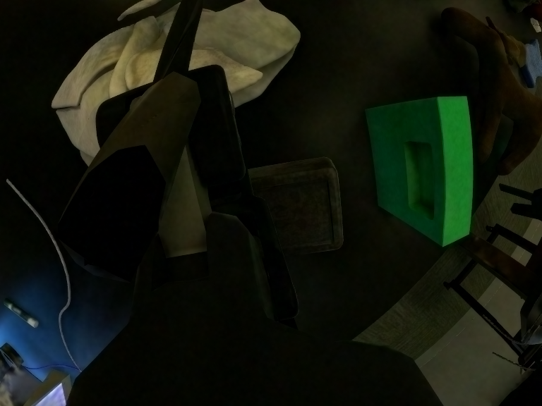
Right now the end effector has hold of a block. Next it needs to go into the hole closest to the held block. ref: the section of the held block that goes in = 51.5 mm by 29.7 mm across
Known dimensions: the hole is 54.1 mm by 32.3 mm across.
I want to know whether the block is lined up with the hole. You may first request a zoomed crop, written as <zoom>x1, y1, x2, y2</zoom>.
<zoom>210, 96, 520, 406</zoom>
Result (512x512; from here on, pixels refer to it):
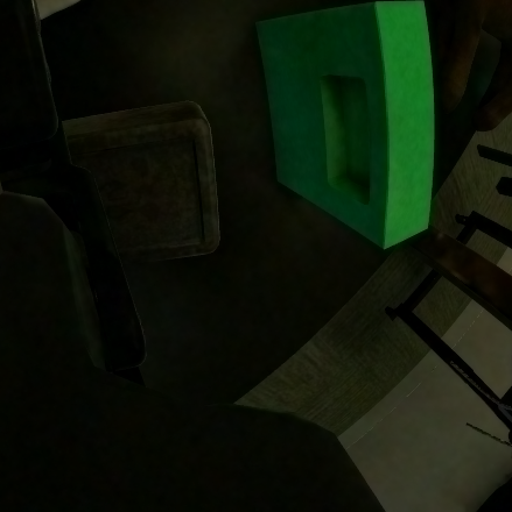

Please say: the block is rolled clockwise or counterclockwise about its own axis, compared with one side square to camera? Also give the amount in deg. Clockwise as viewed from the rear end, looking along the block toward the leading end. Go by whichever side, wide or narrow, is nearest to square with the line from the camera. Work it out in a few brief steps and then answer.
Across its leading end, its midline runs from (205, 110) to (217, 229)
Square to the camera, that would run from (202, 109) to (221, 238)
So it's rolled about 24° clockwise
Answer: 24° clockwise

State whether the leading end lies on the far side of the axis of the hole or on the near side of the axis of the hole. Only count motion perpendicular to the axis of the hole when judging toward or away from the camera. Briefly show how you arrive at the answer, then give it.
Leading end at (212, 173), hole at (345, 137)
Gap along the axis ≈ 66.4 mm
Pushed straight in, it lands at (353, 136)
Its miss has a component of 7.8 px to the near side
Scale that way ≈ 1.34 px/mm
Offset = 7.8 / 1.34 = 5.8 mm
Answer: near side

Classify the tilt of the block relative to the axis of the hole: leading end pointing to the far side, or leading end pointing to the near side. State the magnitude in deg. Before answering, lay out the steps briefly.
If it were straight, the block would be seen about 74° from end-on
It's seen about 84° from end-on
Its rear end leans 84 - 74 = 10° to the far side, so its leading end points to the near side
Answer: 10° to the near side

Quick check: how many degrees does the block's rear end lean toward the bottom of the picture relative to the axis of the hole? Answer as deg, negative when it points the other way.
-6

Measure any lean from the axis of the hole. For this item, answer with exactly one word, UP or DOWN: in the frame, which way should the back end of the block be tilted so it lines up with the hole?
DOWN

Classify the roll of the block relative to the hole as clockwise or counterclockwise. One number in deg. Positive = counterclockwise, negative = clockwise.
-5

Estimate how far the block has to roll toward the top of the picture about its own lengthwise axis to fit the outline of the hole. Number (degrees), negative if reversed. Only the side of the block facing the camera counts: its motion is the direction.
5
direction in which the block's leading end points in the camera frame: [0.97, -0.14, -0.18]
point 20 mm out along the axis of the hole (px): (310, 147)
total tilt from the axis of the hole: 12°
